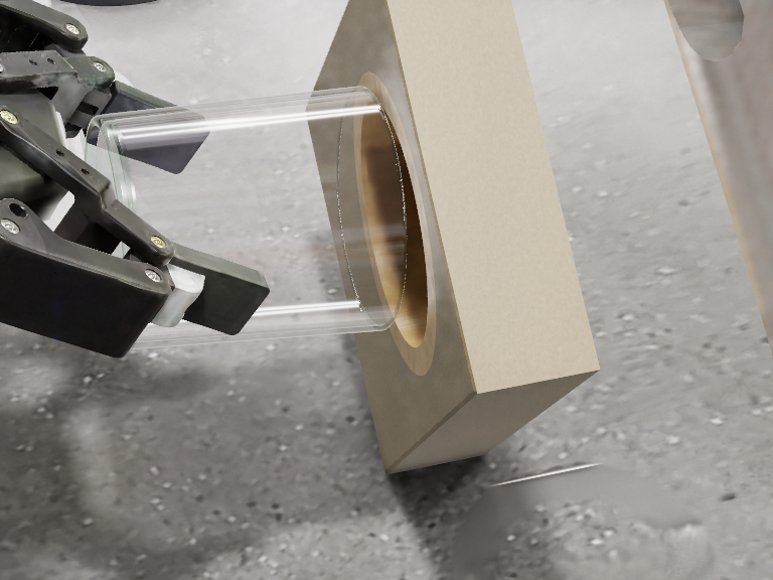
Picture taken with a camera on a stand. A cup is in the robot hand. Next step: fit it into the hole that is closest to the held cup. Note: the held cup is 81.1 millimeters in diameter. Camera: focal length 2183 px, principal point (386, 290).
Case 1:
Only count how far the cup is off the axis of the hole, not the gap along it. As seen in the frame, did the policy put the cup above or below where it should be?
Above
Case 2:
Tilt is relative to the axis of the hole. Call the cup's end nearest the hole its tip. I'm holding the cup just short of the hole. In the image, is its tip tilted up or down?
Down
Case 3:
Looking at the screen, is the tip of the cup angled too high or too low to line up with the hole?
Too low
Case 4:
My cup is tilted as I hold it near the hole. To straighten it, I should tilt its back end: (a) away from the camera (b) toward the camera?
a
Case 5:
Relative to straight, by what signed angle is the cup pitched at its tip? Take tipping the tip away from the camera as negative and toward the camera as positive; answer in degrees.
-4°
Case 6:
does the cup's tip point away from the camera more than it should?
yes
